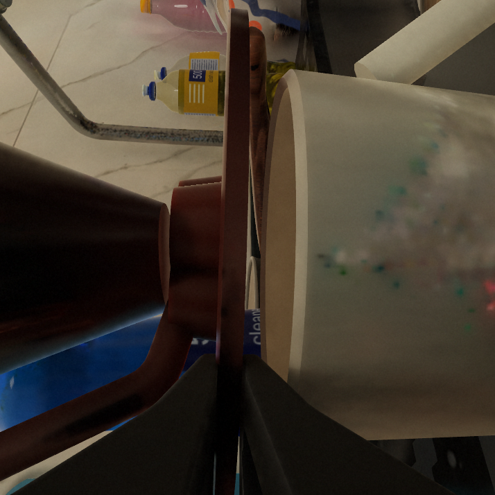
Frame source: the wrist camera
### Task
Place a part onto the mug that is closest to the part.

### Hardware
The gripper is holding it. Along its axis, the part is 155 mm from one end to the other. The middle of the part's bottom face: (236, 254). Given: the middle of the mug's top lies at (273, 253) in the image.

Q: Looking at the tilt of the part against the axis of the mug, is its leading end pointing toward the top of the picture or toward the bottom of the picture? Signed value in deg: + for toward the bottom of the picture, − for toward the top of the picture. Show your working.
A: Leading end at (236, 254)
50 mm back along its center line: (61, 249)
If it were straight, that would be at (61, 249)
The difference has a component of 0.7 px toward the top of the picture
At about 3.5 px/mm, that's 0.7 / 3.5 = 0.2 mm
Its rear end leans asin(0.2 / 50) = 0° that way
Answer: 0

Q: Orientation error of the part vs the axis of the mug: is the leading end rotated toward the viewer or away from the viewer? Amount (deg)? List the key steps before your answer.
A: Leading end at (236, 254)
50 mm back along its center line: (61, 249)
If it were straight, that would be at (61, 249)
The difference has a component of 0.0 px toward the viewer
At about 1.03 px/mm, that's 0.0 / 1.03 = 0.0 mm
Its rear end leans asin(0.0 / 50) = 0° that way
Answer: 0°

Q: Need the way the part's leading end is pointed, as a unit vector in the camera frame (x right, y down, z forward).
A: [1.00, 0.03, 0.07]

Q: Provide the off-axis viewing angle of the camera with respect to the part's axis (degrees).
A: 88

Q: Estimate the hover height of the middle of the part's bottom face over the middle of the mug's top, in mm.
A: 8.3

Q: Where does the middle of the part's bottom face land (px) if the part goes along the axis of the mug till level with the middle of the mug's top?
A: (264, 255)
